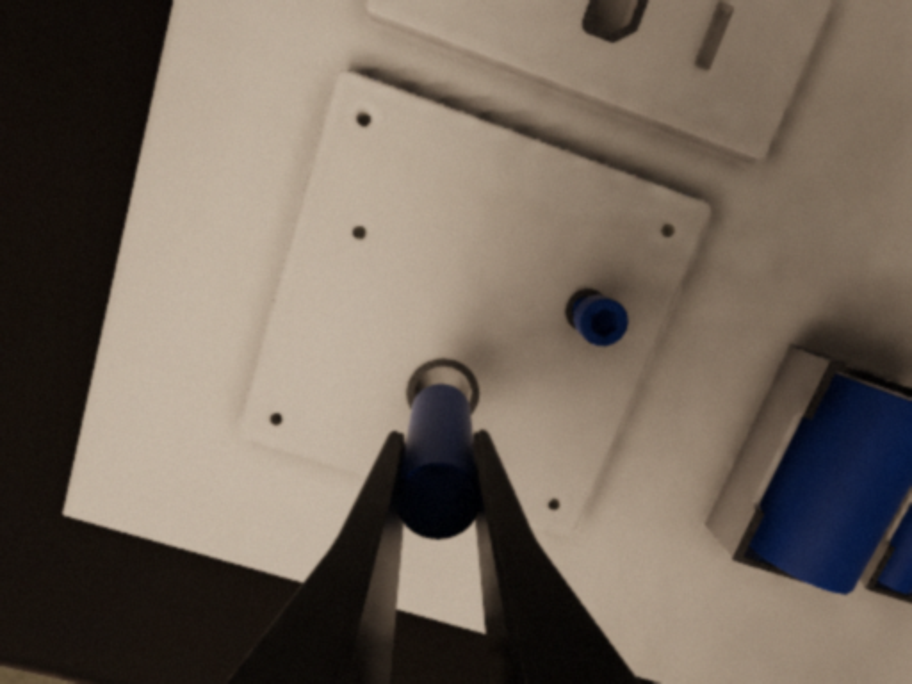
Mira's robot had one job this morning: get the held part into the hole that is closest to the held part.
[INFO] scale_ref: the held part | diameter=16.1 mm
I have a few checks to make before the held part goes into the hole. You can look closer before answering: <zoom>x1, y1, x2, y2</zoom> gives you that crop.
<zoom>320, 330, 540, 550</zoom>
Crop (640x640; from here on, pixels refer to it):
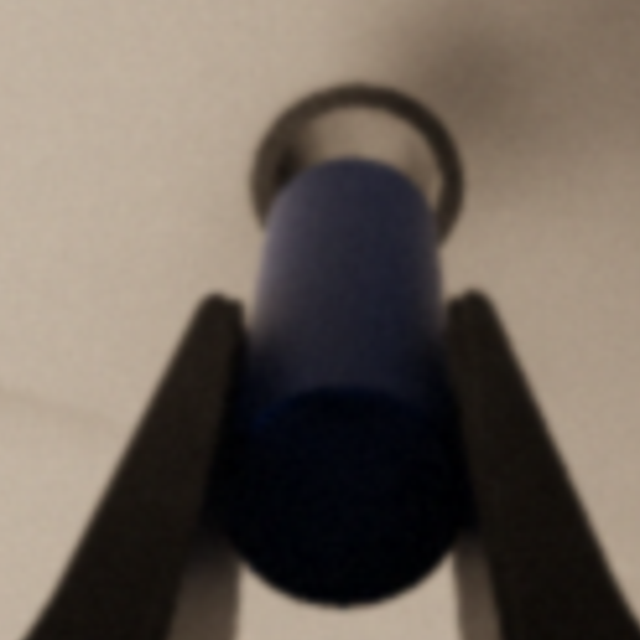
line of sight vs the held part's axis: 20.4 degrees
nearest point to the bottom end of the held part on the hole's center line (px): (357, 237)
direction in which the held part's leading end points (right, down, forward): [-0.01, -0.23, 0.97]
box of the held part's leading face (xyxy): [266, 156, 436, 315]
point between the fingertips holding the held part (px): (334, 316)
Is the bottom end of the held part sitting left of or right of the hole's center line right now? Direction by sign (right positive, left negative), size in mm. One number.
-0.6
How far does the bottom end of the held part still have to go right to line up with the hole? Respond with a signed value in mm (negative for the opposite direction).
0.6
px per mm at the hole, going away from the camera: 9.2
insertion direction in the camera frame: [-0.02, -0.22, 0.98]
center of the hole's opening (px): (357, 186)
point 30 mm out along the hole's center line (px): (358, 294)
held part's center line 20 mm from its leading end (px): (348, 321)
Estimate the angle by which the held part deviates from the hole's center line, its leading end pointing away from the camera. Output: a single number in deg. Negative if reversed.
-0.8
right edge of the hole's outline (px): (441, 186)
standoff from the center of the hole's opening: 15.6 mm
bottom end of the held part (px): (351, 236)
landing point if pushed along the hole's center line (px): (351, 186)
